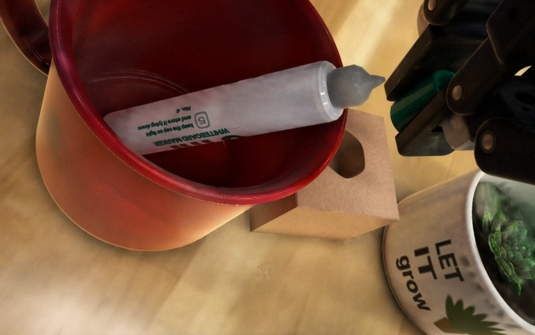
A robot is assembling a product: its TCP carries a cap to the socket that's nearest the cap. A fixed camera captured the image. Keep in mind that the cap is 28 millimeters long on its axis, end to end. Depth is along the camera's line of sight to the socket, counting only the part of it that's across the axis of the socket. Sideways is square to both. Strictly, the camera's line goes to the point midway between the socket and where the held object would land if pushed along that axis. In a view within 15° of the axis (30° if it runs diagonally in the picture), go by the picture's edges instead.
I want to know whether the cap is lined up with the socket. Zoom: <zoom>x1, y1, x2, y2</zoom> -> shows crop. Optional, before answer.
<zoom>310, 60, 470, 220</zoom>
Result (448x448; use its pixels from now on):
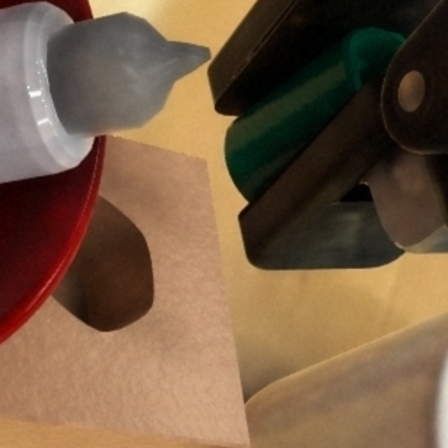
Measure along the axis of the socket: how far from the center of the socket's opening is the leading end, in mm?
29.0 mm
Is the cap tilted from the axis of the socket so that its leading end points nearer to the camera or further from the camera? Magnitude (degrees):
nearer, 1 degree
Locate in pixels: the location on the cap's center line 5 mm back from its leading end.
[293, 152]
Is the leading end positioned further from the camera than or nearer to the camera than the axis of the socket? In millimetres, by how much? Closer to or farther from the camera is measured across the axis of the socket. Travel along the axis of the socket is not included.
further, 7.6 mm
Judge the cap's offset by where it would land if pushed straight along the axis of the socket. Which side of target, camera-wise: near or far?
Far.
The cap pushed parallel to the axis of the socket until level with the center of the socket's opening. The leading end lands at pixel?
[130, 249]
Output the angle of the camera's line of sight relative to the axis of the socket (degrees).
45 degrees
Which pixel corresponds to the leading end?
[265, 168]
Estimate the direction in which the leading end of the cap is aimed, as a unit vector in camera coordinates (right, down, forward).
[-0.50, 0.34, 0.80]
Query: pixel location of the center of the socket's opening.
[94, 259]
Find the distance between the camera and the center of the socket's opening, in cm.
19.9 cm
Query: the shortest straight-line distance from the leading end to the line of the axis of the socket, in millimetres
7.7 mm
